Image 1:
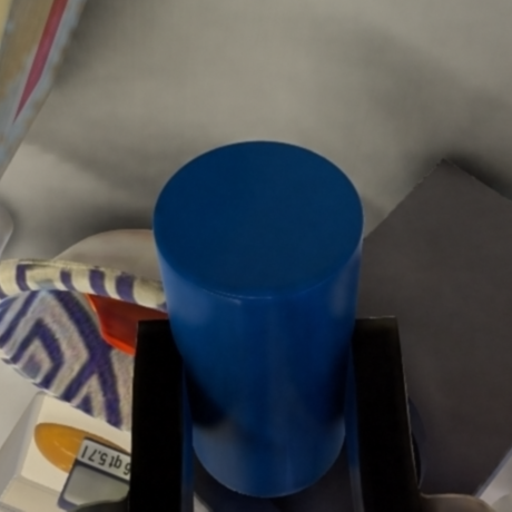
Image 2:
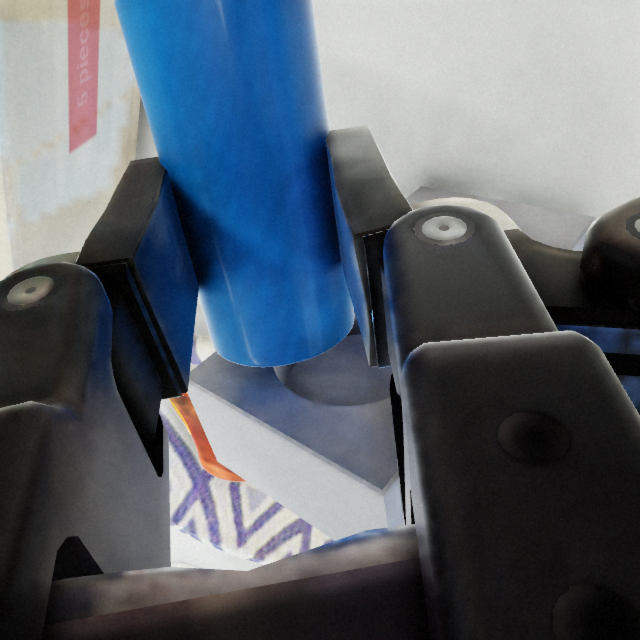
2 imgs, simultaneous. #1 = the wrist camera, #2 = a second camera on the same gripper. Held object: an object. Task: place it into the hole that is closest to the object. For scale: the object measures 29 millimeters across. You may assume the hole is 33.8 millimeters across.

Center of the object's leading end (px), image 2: x=283, y=327
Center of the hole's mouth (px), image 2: x=353, y=344
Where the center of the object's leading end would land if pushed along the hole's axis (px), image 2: x=289, y=348
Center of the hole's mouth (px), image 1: x=338, y=442
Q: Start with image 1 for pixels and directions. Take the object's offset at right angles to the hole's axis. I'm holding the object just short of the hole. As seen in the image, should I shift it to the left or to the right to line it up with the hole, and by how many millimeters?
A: To the right, 13.3 mm
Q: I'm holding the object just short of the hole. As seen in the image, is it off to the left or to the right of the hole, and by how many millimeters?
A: To the left, 13.3 mm
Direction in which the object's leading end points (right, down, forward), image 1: [0.04, 0.69, 0.73]
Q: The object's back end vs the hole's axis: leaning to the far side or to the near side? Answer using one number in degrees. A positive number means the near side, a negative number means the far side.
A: -8.9
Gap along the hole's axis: 5.7 mm
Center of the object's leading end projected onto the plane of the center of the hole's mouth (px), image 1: x=268, y=433
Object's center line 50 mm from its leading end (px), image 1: x=259, y=256
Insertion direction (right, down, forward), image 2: [0.16, 0.78, 0.61]
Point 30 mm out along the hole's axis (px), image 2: x=332, y=212
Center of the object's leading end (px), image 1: x=267, y=423
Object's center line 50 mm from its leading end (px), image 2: x=226, y=56
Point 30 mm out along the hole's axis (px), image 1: x=343, y=383
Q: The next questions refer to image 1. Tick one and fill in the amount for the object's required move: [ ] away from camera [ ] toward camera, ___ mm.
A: Toward camera, 1.7 mm
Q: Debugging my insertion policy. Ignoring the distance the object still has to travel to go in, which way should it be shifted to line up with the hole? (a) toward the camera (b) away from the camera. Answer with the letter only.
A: a
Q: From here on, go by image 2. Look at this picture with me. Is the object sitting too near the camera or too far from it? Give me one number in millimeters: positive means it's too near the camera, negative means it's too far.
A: -2.8 mm
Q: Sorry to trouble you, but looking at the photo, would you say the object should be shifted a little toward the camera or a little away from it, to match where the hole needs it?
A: toward
